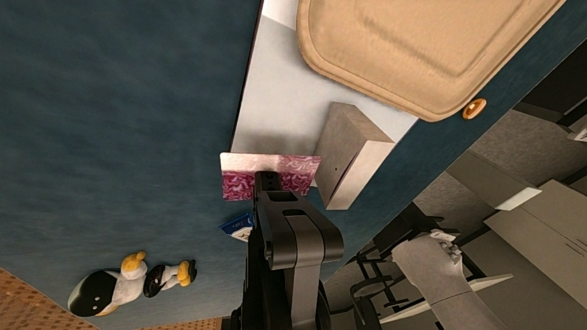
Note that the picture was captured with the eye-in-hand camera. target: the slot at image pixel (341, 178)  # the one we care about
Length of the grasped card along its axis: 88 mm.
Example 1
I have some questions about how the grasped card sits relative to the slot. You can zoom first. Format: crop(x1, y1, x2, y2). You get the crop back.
crop(160, 100, 370, 310)
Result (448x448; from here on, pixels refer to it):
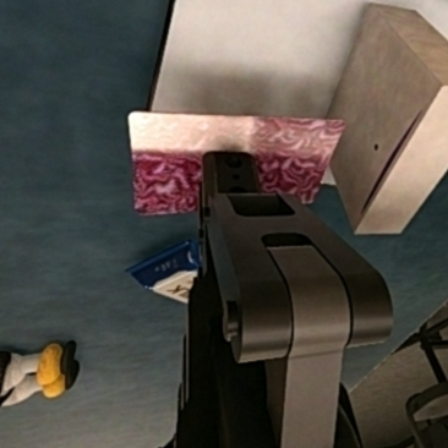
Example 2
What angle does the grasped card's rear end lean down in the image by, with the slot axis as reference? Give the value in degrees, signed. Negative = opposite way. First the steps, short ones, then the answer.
Leading end at [328, 165]
50 mm back along its center line: [224, 165]
If it were straight, that would be at [224, 161]
The difference has a component of 4.3 px down in the image
At about 2.26 px/mm, that's 4.3 / 2.26 = 1.9 mm
Its rear end leans asin(1.9 / 50) = 2° that way, so its leading end points up in the image
Answer: 2
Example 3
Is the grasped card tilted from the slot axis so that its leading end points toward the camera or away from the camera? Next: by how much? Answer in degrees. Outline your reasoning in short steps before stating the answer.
If it were straight, the grasped card would be seen about 66° from end-on
It's seen about 66° from end-on
Its rear end leans 66 - 66 = 0°
Answer: 0 degrees
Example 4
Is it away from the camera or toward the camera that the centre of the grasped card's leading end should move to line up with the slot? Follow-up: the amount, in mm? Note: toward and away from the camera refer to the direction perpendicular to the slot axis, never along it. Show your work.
Leading end at [328, 165], slot at [386, 167]
Gap along the axis ≈ 19.8 mm
Pushed straight in, it lands at [364, 166]
Its miss has a component of 21.7 px away from the camera
Scale that way ≈ 1.12 px/mm
Offset = 21.7 / 1.12 = 19.4 mm
Answer: 19.4 mm toward
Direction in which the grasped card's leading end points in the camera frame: [0.96, 0.02, 0.29]
